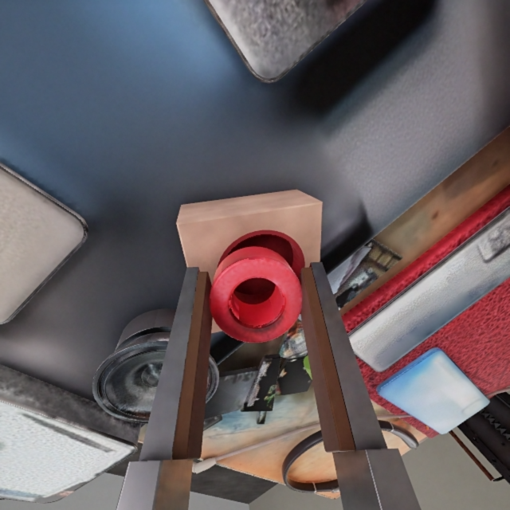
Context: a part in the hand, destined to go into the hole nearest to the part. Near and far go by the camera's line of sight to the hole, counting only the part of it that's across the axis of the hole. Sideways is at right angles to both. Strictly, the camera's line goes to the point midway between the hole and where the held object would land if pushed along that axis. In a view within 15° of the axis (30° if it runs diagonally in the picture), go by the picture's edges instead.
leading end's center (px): (253, 284)
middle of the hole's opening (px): (262, 272)
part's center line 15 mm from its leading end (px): (257, 302)
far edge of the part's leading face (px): (267, 317)
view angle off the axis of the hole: 33°
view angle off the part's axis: 23°
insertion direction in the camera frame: [-0.21, -0.42, 0.88]
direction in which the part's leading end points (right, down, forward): [-0.07, -0.27, 0.96]
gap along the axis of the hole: 7.0 mm
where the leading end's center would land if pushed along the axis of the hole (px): (250, 275)
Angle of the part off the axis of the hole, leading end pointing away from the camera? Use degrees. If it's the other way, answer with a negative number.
12
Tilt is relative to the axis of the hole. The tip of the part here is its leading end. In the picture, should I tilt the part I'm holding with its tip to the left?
Yes
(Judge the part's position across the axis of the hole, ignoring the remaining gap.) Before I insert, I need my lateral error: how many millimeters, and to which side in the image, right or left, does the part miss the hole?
5.0 mm, left
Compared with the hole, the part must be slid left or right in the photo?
Right
